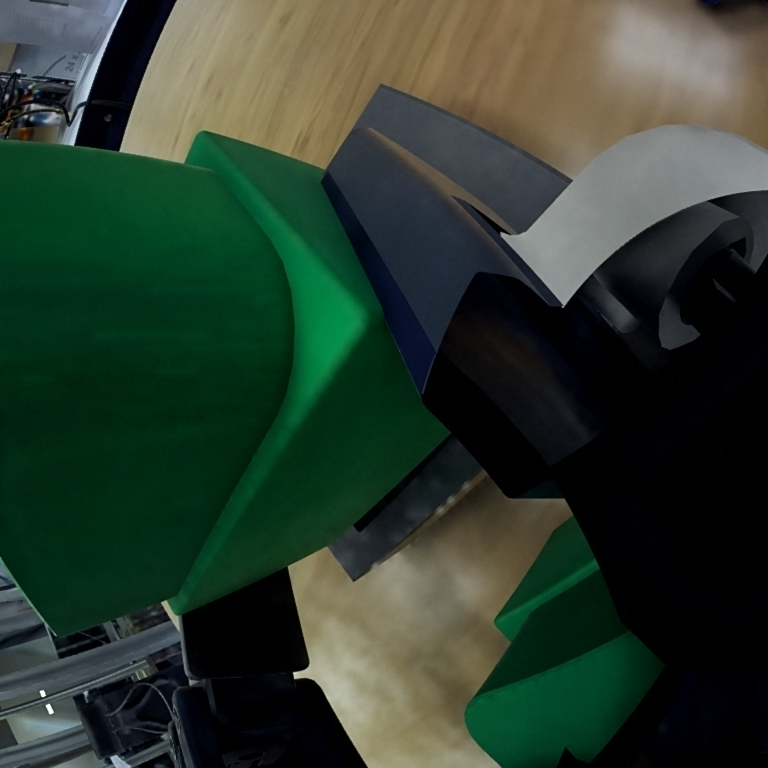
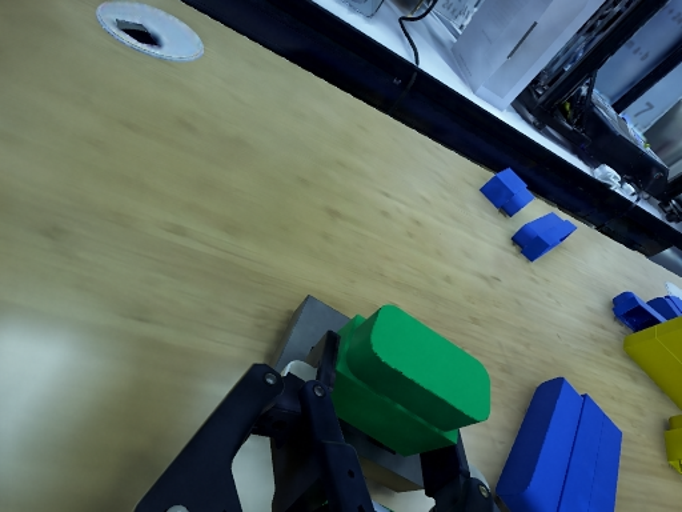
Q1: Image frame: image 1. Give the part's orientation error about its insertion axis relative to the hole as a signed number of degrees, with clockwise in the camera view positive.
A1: 3°

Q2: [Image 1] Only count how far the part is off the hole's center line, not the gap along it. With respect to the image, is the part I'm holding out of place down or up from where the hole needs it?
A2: down

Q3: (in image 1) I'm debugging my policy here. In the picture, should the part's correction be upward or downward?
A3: Upward

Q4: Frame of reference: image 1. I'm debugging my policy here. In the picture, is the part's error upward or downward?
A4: Downward

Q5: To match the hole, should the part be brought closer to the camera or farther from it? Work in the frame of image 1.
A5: Farther
